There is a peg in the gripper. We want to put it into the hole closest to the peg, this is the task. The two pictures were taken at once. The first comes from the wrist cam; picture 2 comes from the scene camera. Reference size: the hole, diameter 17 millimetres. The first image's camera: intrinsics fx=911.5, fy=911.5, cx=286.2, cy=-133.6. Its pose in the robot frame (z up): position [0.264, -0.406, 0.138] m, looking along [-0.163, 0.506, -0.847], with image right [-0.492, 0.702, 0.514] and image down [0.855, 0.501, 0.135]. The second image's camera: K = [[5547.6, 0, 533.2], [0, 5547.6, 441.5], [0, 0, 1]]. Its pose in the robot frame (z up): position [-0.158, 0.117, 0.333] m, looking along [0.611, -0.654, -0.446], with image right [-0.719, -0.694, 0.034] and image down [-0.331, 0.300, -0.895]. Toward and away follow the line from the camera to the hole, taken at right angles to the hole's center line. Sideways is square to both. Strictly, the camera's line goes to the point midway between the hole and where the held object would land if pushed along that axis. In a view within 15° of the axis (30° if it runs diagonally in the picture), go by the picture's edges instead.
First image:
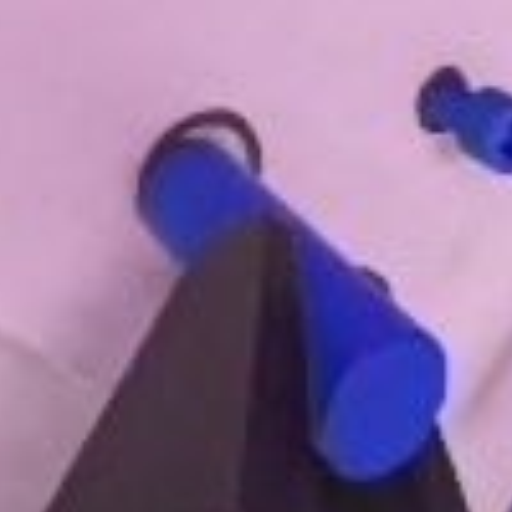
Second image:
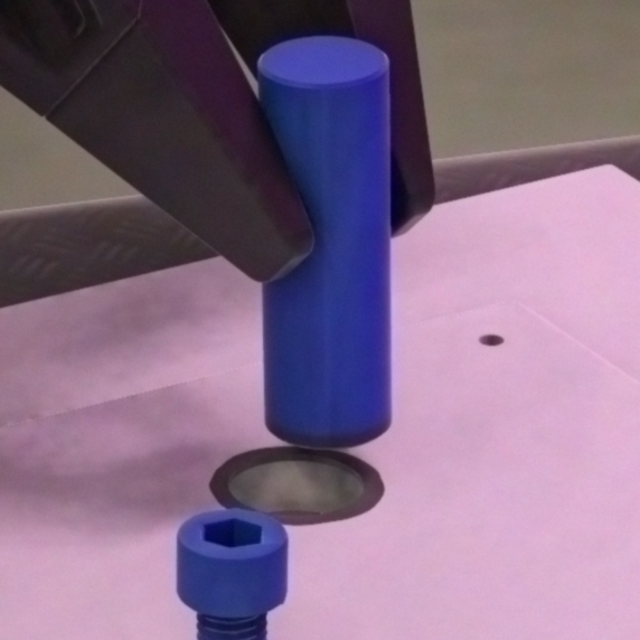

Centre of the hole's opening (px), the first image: [202, 177]
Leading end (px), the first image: [184, 187]
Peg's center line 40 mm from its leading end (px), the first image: [337, 350]
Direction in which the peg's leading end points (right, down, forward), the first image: [-0.52, -0.16, 0.84]
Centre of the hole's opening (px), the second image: [296, 484]
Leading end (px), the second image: [328, 423]
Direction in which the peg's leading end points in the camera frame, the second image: [-0.01, 0.89, 0.45]
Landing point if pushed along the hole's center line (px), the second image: [327, 466]
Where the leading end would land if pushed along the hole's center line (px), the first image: [167, 169]

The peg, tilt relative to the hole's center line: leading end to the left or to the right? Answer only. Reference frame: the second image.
Right

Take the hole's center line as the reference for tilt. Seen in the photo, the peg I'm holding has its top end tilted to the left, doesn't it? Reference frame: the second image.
Yes

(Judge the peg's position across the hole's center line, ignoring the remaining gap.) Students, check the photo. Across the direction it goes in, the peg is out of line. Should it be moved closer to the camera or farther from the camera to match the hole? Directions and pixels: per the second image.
Closer

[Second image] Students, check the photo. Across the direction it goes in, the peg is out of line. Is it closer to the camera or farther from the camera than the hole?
Farther
